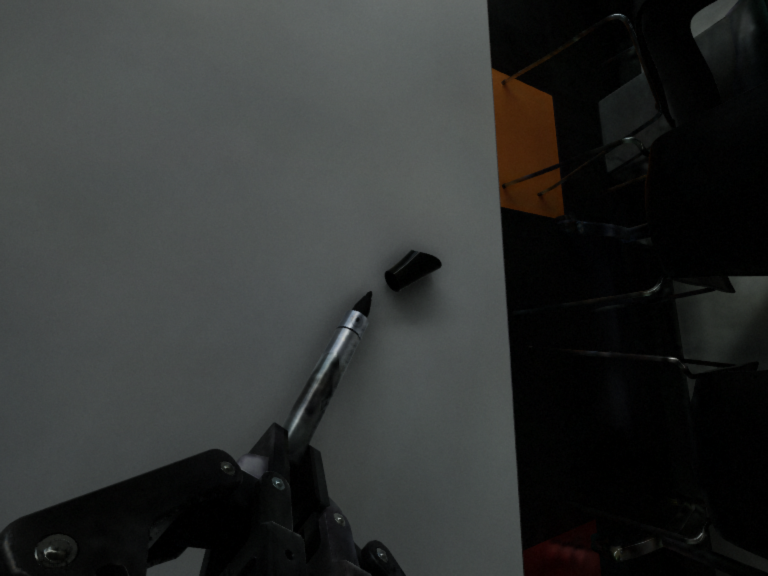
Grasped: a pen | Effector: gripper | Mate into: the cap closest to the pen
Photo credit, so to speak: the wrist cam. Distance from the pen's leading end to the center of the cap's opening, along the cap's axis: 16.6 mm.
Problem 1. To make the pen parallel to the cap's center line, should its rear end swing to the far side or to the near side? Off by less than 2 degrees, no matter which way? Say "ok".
far side

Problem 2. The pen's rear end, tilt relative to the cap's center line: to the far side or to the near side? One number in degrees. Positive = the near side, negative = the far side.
17.4

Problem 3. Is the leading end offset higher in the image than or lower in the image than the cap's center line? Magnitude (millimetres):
1 mm higher

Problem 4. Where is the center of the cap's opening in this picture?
(392, 281)

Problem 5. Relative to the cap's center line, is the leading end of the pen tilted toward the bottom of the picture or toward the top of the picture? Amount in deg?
24.0 degrees up

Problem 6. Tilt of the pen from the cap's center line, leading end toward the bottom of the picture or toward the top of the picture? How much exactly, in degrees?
24.0 degrees up

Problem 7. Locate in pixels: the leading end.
(371, 291)

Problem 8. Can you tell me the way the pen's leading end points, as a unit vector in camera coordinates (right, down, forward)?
[0.34, -0.69, 0.64]

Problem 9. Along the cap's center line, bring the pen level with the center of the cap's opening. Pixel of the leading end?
(390, 279)

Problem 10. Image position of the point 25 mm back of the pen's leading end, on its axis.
(355, 320)

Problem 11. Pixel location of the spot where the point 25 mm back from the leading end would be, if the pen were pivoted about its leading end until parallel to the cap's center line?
(339, 310)

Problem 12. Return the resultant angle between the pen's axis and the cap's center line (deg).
29.4
